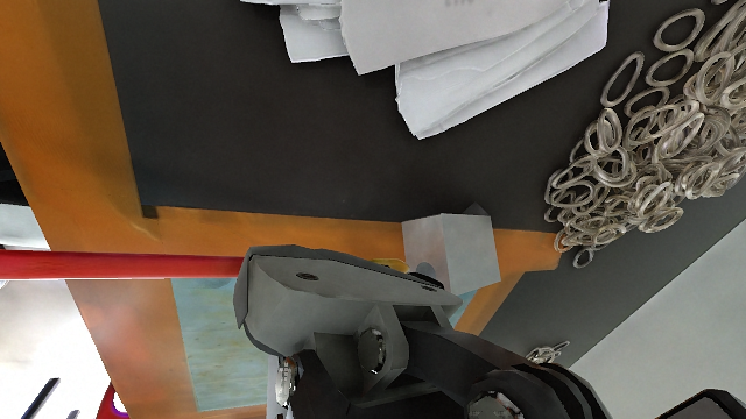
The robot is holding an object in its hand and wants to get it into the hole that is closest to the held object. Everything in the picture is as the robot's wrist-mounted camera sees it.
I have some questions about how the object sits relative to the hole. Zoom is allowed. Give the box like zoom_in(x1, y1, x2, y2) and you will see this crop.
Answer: zoom_in(350, 220, 470, 340)
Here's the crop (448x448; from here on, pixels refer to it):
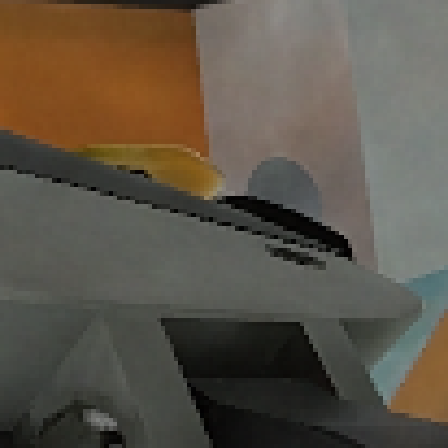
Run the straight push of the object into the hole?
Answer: Not yet. Tilt the object's back end 6.2° toward the bottom of the picture, pivoting on its leading end. Move the object 5 mm toward the bottom of the picture and 3 mm to the near side. Then guide it straight in.
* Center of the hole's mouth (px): (282, 203)
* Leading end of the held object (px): (225, 179)
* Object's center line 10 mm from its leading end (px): (177, 179)
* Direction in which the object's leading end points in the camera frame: [0.74, 0.15, 0.65]
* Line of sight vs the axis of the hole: 38.0°
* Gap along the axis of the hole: 8 mm
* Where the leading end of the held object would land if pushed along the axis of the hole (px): (261, 173)
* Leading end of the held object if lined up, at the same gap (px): (246, 211)
